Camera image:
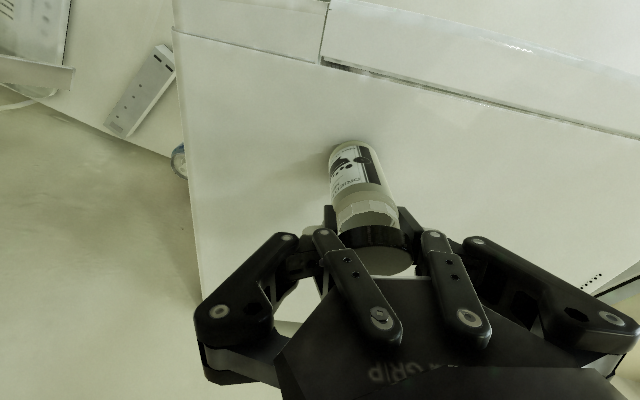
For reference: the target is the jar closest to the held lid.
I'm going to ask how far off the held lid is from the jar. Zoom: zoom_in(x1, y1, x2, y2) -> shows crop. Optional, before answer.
zoom_in(290, 180, 430, 320)
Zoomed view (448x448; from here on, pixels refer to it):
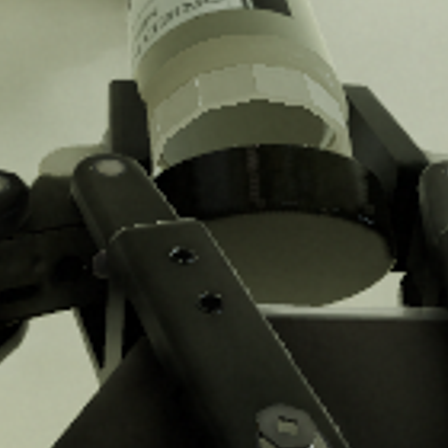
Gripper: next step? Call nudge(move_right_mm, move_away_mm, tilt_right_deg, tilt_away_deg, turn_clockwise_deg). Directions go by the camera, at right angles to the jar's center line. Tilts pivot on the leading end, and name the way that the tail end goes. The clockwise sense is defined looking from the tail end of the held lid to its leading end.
nudge(0.1, -2.7, 5, -14, 0)
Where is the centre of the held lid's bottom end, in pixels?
[256, 208]
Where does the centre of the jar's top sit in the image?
[249, 173]
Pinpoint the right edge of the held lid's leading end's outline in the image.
[384, 195]
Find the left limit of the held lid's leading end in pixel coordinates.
[137, 220]
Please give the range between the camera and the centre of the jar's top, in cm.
15.4 cm
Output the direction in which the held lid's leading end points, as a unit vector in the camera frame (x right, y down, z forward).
[0.02, -0.79, 0.61]
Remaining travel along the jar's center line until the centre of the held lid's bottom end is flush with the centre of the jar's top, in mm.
6.2 mm
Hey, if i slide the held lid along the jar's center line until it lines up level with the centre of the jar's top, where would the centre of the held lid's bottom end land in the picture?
[251, 183]
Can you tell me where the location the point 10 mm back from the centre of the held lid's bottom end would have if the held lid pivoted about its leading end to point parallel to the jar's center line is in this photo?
[265, 251]
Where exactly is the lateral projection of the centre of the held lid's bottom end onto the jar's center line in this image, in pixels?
[254, 198]
